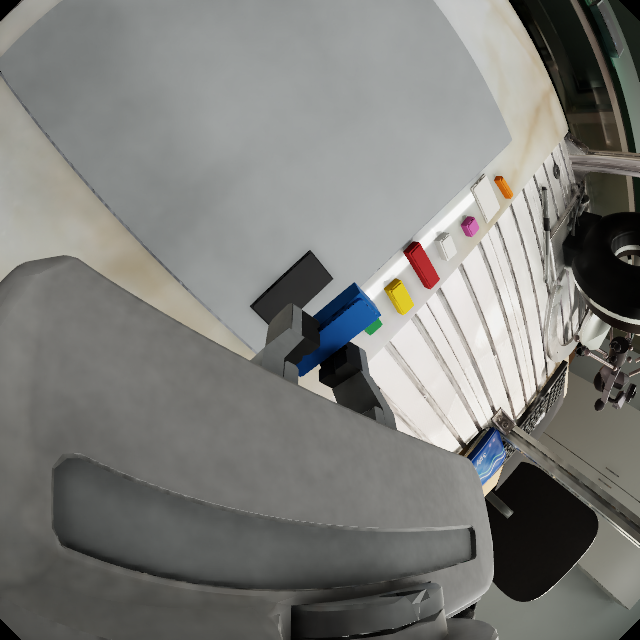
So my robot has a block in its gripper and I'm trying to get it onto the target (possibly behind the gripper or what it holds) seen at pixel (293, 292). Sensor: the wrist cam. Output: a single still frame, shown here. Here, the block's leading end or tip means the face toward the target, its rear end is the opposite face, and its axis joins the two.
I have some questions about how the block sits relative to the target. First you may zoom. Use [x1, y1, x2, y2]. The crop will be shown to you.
[170, 180, 420, 430]
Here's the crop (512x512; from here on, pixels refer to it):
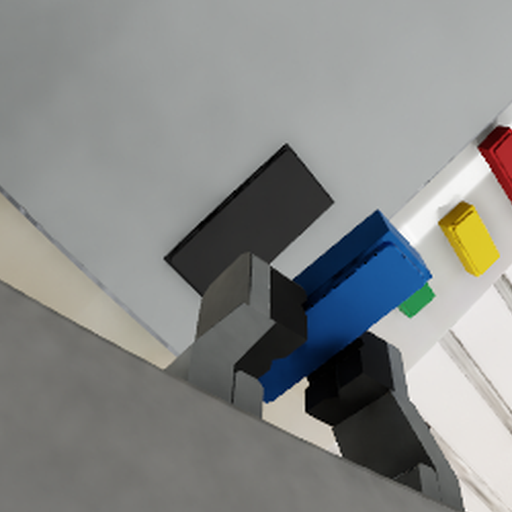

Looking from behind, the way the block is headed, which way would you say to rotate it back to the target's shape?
Clockwise.

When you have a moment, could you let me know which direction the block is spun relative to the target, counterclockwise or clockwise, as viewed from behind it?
Counterclockwise

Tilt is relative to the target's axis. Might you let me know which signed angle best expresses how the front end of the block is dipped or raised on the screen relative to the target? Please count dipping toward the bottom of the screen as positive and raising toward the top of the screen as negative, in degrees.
-13°

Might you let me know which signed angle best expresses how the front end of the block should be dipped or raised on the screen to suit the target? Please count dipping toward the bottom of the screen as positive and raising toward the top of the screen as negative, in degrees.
+13°

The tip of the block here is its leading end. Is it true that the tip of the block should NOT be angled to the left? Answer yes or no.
no

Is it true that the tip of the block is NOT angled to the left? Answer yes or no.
yes

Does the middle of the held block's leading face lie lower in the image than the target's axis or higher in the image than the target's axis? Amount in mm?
10.9 mm higher

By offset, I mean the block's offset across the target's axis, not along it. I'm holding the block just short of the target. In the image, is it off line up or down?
up

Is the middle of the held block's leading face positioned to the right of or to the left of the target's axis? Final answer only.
left

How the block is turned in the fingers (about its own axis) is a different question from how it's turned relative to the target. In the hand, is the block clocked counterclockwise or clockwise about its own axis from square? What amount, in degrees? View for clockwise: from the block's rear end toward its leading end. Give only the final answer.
8° clockwise

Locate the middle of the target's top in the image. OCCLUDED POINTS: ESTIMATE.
(253, 230)

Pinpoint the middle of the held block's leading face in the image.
(316, 299)

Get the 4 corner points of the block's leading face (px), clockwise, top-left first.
(215, 343), (377, 208), (420, 254), (263, 377)

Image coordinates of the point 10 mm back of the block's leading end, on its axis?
(323, 326)

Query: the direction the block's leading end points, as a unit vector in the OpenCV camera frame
[-0.15, -0.55, 0.82]

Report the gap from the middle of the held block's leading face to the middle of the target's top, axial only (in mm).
99.8

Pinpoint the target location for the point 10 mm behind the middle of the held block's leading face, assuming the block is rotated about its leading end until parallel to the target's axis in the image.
(334, 315)

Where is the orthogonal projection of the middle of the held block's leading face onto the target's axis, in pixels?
(374, 333)

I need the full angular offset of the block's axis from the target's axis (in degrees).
18
